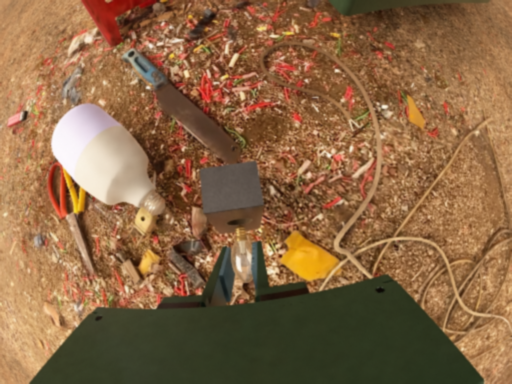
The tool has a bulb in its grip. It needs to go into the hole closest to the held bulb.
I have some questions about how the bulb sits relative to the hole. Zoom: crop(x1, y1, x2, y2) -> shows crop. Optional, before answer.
crop(180, 210, 290, 320)
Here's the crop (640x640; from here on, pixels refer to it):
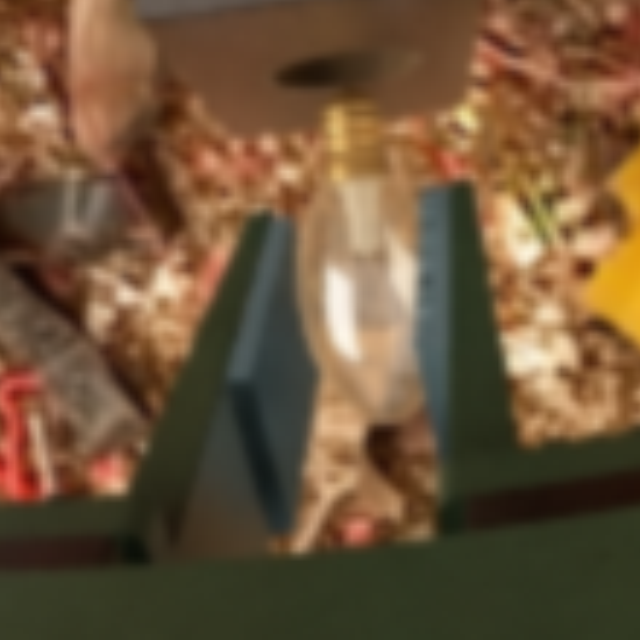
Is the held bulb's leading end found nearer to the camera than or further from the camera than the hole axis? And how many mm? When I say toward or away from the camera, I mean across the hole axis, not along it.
Can't tell exactly from this view: somewhere between 15.0 mm nearer and 1.0 mm further. A closer look or another angle would help.
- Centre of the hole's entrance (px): (344, 70)
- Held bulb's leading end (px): (346, 90)
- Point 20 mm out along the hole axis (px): (363, 201)
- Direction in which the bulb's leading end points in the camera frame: [-0.13, -0.93, 0.35]
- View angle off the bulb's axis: 77 degrees
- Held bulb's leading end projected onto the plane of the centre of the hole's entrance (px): (342, 58)
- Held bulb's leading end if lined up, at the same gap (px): (348, 101)
